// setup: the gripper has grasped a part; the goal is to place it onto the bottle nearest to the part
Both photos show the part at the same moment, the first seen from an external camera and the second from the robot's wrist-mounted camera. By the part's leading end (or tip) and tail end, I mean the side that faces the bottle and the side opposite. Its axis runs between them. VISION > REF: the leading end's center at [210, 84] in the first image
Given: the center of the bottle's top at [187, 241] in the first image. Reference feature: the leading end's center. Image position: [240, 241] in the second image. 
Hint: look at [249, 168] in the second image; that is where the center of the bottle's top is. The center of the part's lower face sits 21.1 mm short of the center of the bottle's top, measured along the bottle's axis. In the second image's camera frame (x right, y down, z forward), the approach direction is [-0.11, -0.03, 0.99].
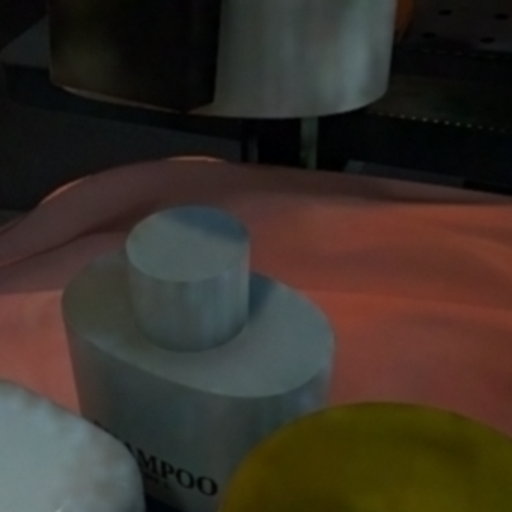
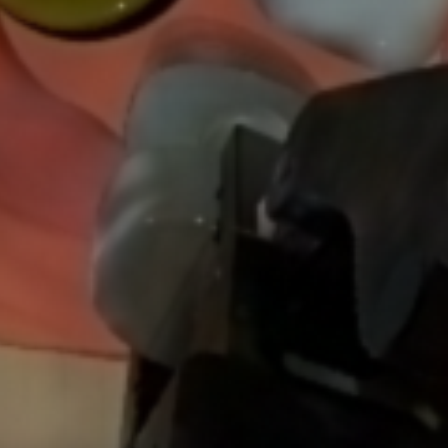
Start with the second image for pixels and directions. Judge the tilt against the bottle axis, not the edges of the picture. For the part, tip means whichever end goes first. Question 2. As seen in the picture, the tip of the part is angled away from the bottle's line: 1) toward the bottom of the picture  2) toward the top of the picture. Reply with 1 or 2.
2

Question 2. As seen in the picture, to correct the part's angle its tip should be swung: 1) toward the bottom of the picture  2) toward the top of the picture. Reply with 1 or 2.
1

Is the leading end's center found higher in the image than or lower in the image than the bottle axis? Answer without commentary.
Lower

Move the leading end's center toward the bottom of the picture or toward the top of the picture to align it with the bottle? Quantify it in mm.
Up, 7 mm

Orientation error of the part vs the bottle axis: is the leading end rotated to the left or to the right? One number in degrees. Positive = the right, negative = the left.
0
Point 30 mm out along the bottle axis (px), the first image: [176, 44]
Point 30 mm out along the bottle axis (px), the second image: [261, 212]
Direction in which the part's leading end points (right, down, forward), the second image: [-0.12, -0.29, 0.95]
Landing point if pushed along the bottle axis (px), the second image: [234, 208]
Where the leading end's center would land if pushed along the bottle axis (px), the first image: [213, 214]
